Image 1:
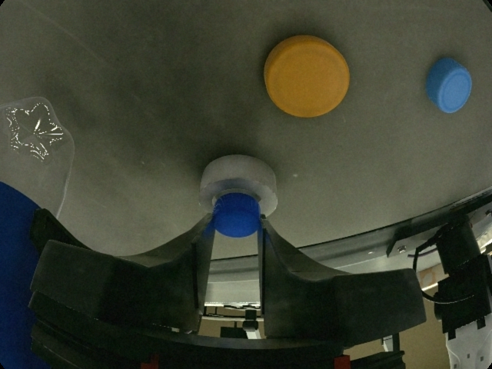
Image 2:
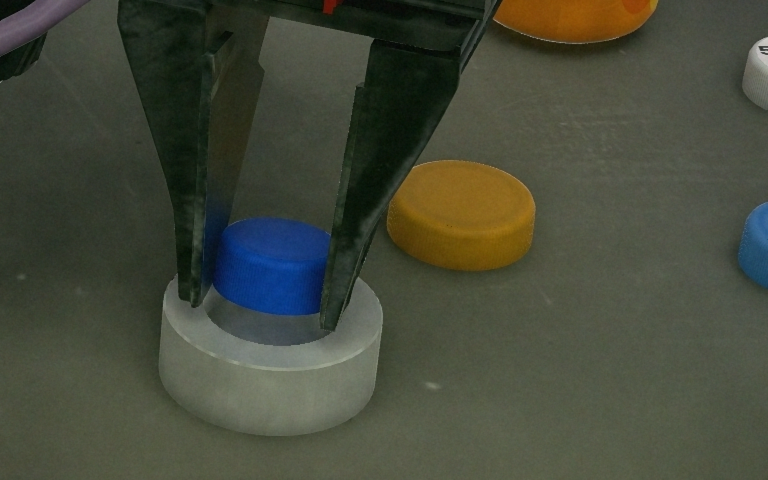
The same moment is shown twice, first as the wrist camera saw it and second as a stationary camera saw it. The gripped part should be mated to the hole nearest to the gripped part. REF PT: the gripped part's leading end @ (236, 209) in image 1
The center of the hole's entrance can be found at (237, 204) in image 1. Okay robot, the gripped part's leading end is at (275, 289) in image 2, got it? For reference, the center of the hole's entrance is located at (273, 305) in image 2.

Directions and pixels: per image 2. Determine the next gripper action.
Swing the gripped part's tail end 2° left and 10° towards the camera, pivoting on its leading end. Then guide it straight in.
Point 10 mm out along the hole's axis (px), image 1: (236, 216)
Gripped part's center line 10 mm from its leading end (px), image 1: (236, 221)
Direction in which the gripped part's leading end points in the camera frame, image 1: [0.02, -0.65, 0.76]
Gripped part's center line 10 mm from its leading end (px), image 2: (280, 251)
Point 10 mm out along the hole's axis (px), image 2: (277, 271)
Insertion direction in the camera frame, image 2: [-0.10, 0.84, 0.53]
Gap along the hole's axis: 4.6 mm
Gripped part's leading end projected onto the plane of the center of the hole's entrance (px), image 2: (273, 304)
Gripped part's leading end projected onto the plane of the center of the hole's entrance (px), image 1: (237, 203)
